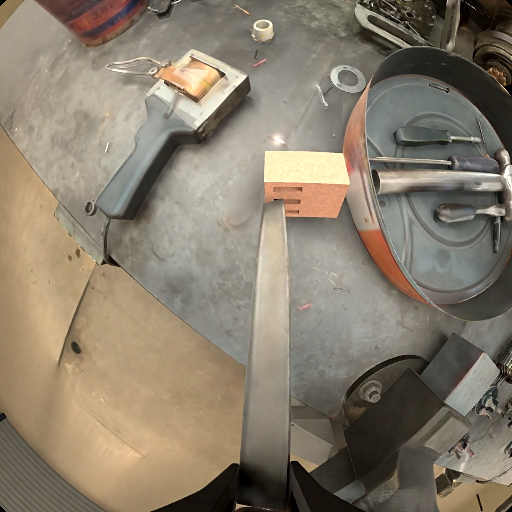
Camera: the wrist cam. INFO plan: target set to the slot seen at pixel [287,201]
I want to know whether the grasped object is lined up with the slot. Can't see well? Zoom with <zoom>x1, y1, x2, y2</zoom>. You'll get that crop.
<zoom>240, 160, 350, 270</zoom>
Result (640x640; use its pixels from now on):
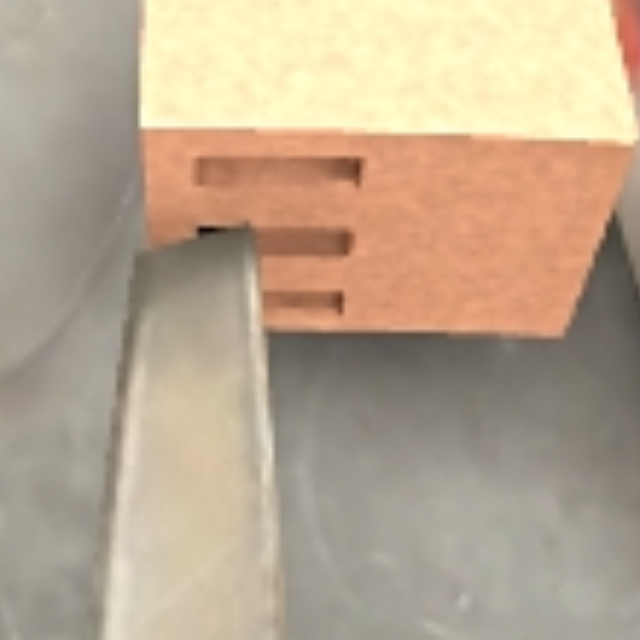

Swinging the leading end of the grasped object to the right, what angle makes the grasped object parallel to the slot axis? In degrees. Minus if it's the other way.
0

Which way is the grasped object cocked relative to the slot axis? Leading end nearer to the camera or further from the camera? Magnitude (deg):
Further, 15 degrees

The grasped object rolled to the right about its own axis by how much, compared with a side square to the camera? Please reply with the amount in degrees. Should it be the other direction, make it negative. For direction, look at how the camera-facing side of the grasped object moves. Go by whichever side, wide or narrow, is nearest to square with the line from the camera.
-21

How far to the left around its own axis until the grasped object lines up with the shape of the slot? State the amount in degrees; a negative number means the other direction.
-20

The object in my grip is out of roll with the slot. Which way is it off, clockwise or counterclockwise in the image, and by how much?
Counterclockwise, by 20°.
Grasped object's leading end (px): (195, 248)
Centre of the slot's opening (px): (274, 243)
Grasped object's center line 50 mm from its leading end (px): (188, 537)
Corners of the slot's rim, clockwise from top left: (195, 227), (354, 229), (350, 258), (196, 256)
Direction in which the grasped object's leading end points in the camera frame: [0.06, -0.78, 0.62]
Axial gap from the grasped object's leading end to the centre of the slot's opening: 3 mm
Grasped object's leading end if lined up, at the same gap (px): (274, 258)
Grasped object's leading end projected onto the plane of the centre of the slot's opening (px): (195, 232)
